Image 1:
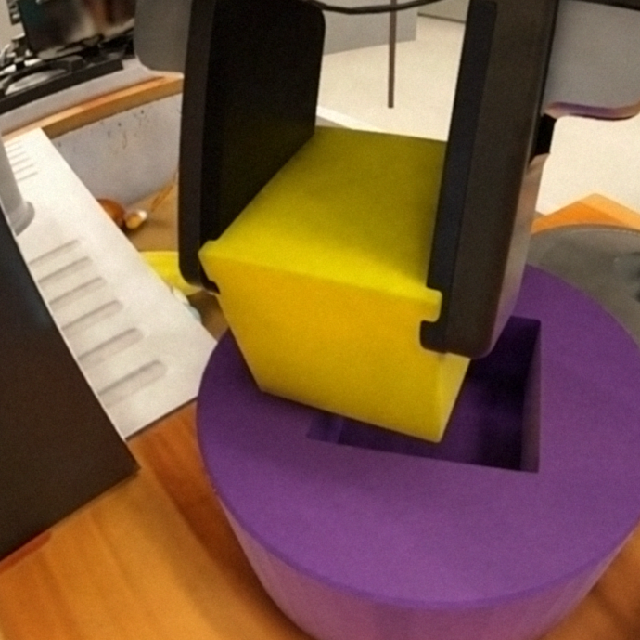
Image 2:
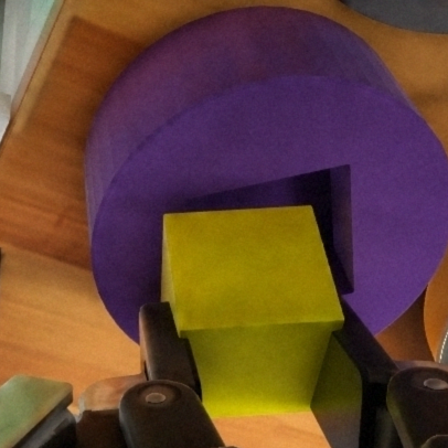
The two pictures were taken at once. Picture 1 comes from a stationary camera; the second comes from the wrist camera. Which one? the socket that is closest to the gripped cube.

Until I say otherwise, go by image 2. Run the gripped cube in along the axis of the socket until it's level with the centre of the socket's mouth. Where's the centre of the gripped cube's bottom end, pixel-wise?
(228, 250)

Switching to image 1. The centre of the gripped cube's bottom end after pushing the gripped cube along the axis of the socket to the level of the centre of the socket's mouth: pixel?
(381, 355)

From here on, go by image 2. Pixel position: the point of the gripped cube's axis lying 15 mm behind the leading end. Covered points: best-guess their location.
(242, 317)

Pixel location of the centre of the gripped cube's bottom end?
(231, 260)

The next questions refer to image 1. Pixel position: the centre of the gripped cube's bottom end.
(381, 339)

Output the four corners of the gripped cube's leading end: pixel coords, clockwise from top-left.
(338, 259), (493, 294), (439, 444), (259, 390)

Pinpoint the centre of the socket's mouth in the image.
(437, 371)

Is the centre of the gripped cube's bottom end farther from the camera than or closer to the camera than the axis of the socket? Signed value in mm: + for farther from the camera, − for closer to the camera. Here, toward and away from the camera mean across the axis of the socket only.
+3.3

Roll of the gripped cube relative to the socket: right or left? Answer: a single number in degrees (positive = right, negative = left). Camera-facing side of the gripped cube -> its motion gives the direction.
-10.0

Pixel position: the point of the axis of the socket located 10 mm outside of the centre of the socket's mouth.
(441, 323)

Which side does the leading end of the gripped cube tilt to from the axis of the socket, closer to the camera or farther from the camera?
farther

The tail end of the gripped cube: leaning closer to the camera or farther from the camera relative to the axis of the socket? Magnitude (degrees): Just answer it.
10.0° closer

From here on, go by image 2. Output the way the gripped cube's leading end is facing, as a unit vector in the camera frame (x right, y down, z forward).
[-0.07, -0.78, 0.62]

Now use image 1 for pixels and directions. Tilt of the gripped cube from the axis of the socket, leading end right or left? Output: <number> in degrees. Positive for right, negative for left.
+4.2

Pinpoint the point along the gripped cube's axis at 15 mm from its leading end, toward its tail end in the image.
(371, 271)

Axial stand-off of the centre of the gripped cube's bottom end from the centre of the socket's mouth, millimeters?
3.4 mm

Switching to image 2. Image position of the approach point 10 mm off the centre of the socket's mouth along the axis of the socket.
(284, 278)

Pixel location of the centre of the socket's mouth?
(274, 248)

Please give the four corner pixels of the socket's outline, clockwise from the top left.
(184, 199), (350, 163), (354, 293), (207, 323)

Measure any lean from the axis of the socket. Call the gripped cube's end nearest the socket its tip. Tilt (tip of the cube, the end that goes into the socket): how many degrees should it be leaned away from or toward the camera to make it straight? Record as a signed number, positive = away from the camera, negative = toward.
10.0°

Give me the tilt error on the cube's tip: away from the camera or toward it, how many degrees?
Toward the camera, 10.0°
